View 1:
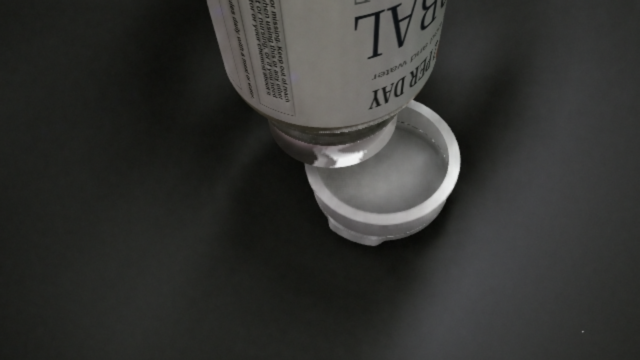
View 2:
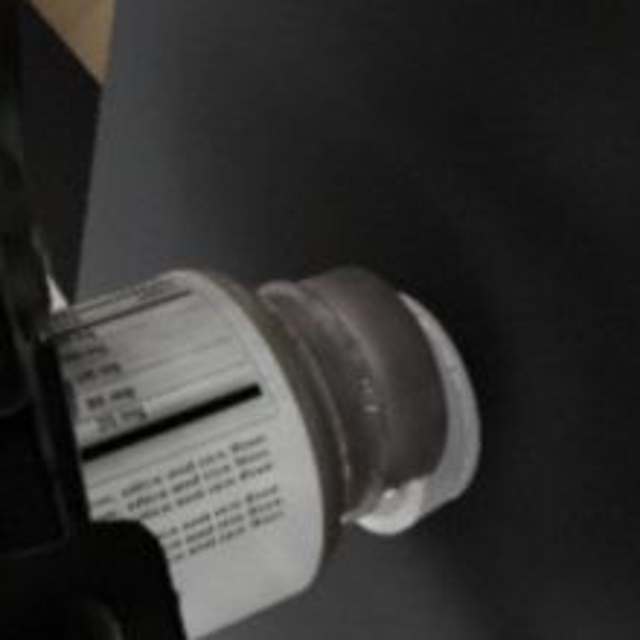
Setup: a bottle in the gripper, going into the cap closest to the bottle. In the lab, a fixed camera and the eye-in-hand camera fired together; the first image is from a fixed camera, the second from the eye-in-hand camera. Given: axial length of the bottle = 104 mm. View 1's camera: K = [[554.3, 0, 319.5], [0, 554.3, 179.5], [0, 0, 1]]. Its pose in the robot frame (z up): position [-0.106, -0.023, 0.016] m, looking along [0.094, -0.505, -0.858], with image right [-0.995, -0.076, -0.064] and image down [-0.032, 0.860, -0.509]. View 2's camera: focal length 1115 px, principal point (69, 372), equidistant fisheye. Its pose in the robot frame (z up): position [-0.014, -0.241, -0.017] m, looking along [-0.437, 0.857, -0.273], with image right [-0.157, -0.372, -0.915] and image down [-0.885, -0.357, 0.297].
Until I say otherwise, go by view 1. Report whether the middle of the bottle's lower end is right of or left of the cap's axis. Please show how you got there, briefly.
Leading end at (332, 113), cap at (381, 154)
Gap along the axis ≈ 2.4 mm
Pushed straight in, it lands at (332, 119)
Its miss has a component of 48.2 px left
Scale that way ≈ 3.69 px/mm
Offset = 48.2 / 3.69 = 13.1 mm
=> left
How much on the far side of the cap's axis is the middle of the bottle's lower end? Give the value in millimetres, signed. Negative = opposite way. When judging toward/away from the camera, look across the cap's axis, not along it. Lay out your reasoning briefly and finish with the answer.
View 1: leading end at (332, 113), cap at (381, 154)
View 2: leading end at (375, 376), cap at (349, 419)
Let g be the gap along the axis, d the offset away from view 1's camera, and s the offset to the right in view 1
s ≈ -13.1 mm
In view 1 it looks 10.5 mm out along the axis: 0.55 g + 0.83 d + 0.07 s = 10.5
In view 2 it looks -6.1 mm out along the axis: 0.88 g - 0.41 d + 0.25 s = -6.1
Solving: g = 2.4 mm, d = 12.1 mm
=> 12.1
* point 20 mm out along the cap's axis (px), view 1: (384, 107)
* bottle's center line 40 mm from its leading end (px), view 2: (145, 466)
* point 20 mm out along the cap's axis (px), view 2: (248, 458)
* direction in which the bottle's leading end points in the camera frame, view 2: [0.91, -0.31, 0.28]
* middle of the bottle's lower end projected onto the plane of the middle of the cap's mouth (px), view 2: (387, 371)
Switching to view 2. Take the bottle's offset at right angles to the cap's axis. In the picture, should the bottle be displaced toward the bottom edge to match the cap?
Yes
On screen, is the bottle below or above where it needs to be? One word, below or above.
above
